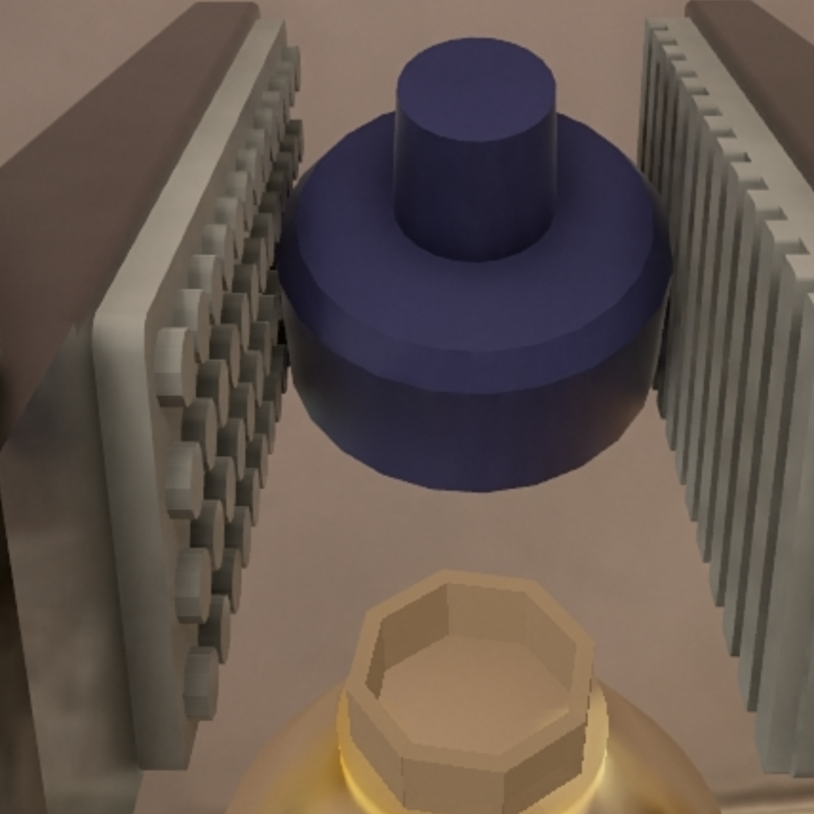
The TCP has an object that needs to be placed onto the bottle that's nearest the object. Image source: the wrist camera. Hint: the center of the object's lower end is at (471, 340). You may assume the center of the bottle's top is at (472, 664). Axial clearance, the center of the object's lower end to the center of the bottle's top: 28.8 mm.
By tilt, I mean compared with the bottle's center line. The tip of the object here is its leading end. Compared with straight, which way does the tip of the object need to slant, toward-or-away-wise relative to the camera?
Toward the camera
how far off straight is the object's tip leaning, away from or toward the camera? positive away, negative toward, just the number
+10°
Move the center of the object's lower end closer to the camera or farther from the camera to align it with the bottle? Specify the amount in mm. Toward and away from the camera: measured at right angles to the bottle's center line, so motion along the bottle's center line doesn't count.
5 mm closer
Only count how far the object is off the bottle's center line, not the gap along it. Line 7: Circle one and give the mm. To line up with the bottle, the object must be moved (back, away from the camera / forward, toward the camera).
Forward, toward the camera, 5 mm
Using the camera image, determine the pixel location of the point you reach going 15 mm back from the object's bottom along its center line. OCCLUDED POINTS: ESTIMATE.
(474, 178)
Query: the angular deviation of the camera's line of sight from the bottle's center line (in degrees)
37
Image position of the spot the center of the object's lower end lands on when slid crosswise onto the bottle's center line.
(471, 390)
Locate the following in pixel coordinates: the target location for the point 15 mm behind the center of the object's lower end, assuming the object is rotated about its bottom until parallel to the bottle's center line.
(470, 152)
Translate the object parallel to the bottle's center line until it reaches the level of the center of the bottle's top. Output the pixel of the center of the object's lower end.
(472, 612)
